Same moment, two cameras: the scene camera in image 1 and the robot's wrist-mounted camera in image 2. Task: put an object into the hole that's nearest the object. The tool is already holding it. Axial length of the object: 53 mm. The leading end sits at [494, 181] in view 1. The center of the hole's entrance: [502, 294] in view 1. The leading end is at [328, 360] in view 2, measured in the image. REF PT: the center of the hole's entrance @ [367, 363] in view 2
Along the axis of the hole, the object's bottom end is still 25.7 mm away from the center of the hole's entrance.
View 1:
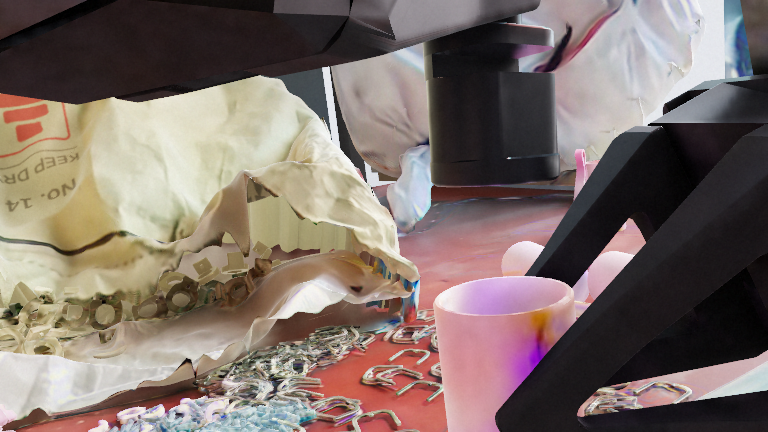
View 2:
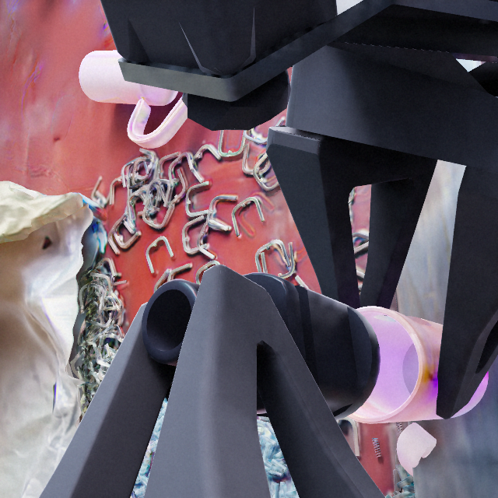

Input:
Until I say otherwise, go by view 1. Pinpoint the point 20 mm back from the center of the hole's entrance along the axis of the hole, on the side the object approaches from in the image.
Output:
[493, 206]

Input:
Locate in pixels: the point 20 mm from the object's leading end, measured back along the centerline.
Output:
[490, 87]

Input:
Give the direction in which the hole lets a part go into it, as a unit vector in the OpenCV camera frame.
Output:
[0.13, 0.98, 0.15]

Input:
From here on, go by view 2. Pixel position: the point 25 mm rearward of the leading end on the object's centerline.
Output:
[265, 344]

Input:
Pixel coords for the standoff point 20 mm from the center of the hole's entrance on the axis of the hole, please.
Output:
[331, 359]

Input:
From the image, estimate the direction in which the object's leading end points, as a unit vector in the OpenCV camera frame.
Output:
[0.61, 0.27, 0.75]

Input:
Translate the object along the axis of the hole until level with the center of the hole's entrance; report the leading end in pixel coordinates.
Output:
[375, 365]

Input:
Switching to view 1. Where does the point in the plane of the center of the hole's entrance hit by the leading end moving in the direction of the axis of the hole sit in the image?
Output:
[506, 296]

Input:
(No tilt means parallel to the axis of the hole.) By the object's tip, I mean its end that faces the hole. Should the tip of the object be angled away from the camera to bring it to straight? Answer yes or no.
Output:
yes

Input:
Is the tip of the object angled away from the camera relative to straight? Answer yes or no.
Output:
no

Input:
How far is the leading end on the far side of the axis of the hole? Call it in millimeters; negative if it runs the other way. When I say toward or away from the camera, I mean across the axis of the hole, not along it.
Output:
-2

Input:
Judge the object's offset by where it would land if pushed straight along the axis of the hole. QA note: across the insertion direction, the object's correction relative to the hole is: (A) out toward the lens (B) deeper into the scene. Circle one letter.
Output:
B

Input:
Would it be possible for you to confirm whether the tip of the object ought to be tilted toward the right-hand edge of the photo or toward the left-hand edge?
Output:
It ought to be tilted toward the right-hand edge.

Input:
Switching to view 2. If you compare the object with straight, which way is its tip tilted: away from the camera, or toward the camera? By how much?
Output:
Toward the camera, 2 degrees

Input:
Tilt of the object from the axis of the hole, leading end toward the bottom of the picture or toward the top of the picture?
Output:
down

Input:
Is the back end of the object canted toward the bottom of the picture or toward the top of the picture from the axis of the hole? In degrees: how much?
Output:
4° up

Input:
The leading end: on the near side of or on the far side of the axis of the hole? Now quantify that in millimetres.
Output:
2 mm to the near side

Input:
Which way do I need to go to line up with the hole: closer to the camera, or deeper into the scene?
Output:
Deeper into the scene.
